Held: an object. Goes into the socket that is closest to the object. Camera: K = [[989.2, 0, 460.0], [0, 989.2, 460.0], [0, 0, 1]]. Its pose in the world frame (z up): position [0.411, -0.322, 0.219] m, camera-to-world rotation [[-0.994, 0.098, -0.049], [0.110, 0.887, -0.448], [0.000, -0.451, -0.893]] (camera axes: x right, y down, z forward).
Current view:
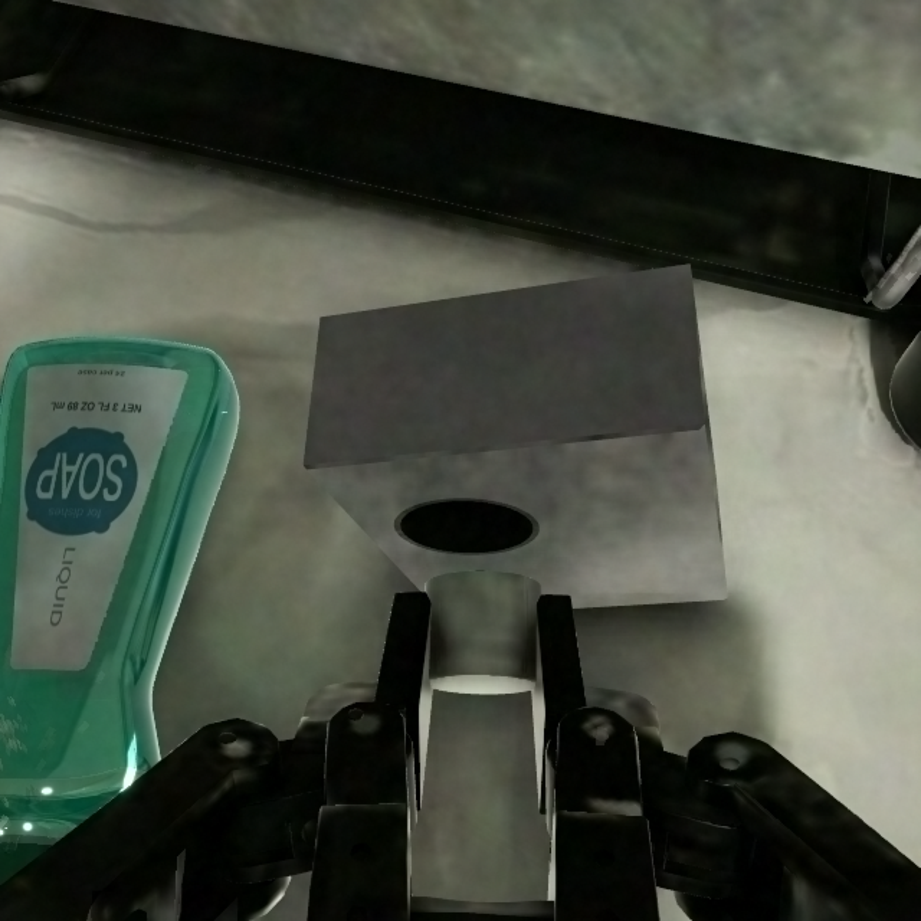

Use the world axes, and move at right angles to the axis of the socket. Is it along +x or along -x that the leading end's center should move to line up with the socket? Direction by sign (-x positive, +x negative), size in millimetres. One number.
-3
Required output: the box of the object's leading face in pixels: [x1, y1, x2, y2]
[424, 570, 541, 600]
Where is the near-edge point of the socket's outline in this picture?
(466, 501)
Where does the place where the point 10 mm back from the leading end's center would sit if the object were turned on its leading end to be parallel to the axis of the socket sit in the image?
(481, 636)
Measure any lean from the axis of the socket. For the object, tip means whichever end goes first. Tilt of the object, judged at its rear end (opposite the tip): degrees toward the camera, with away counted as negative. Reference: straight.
-4°
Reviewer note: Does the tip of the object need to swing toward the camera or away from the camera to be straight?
The tip needs to swing 4° away from the camera.
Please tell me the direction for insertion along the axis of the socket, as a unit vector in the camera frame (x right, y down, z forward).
[0.03, -0.89, 0.45]
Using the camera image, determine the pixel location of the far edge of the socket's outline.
(466, 552)
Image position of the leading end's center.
(483, 586)
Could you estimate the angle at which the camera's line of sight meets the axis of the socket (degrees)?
67
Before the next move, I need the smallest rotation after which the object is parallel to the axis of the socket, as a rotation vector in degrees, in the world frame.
[4, -1, -1]
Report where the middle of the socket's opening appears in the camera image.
(466, 528)
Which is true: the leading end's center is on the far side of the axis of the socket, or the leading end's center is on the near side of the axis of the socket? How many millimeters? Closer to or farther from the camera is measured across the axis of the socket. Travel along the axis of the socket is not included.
16 mm to the far side
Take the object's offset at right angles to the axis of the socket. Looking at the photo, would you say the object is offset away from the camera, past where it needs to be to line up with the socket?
Yes
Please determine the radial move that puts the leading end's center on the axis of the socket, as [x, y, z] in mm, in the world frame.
[3.4, -0.5, 16.3]
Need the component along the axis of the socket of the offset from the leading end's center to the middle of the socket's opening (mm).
5
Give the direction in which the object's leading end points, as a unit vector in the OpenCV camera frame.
[0.02, -0.92, 0.38]
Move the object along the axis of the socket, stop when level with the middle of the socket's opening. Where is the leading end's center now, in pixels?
(483, 561)
